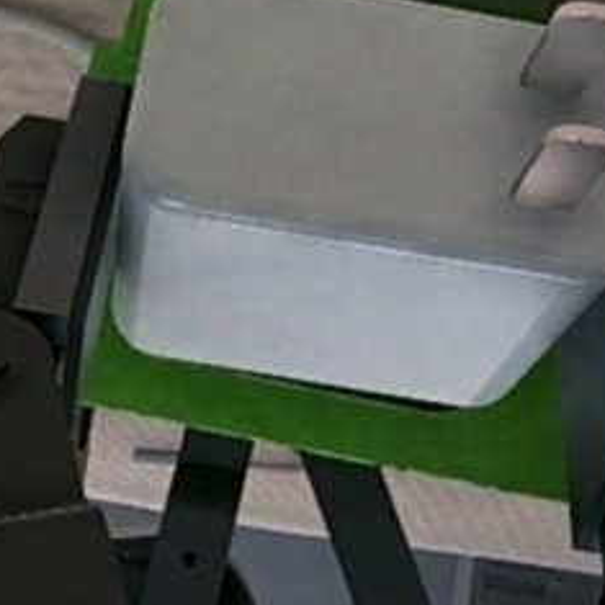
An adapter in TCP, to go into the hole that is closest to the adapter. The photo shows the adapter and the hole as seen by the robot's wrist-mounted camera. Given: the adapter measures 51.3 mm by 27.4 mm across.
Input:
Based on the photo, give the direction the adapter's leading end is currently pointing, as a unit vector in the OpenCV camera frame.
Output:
[-0.16, 0.43, 0.89]
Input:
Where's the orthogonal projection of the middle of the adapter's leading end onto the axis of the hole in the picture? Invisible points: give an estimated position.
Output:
(324, 278)
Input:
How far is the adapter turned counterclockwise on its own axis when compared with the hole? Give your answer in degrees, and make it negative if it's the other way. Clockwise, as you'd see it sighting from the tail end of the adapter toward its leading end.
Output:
2.7
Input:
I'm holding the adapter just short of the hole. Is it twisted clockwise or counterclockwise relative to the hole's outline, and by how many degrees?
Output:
Counterclockwise, 2.7 degrees.
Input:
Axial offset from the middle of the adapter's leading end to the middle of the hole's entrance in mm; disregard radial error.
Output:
Can't tell exactly from nearly end-on: probably 0 to 17 mm. A side view would settle it.
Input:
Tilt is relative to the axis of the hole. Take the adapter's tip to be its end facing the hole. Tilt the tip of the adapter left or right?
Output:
Right
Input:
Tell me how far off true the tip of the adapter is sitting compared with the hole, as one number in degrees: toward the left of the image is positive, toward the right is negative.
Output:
6.0°
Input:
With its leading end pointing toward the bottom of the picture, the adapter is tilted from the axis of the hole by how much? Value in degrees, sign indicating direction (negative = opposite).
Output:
16.8
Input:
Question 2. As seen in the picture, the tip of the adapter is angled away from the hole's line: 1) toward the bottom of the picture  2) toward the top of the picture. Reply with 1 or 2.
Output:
1
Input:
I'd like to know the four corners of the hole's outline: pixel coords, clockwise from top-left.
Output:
(151, 135), (533, 216), (492, 430), (102, 348)
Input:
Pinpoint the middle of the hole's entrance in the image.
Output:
(320, 281)
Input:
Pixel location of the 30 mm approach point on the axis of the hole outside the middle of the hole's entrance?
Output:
(329, 275)
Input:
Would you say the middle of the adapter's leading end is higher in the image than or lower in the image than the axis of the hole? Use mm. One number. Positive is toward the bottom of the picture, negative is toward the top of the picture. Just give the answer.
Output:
0.1
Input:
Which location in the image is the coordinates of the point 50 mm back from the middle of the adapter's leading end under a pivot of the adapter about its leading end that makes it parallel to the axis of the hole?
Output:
(342, 267)
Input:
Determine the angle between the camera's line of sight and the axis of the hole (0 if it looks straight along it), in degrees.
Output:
2.3 degrees
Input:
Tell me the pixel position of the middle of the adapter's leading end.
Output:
(324, 280)
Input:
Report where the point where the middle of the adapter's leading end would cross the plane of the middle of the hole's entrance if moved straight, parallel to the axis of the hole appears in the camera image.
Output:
(320, 282)
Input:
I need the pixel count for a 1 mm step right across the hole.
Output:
7.4
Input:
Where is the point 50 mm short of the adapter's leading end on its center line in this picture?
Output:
(393, 122)
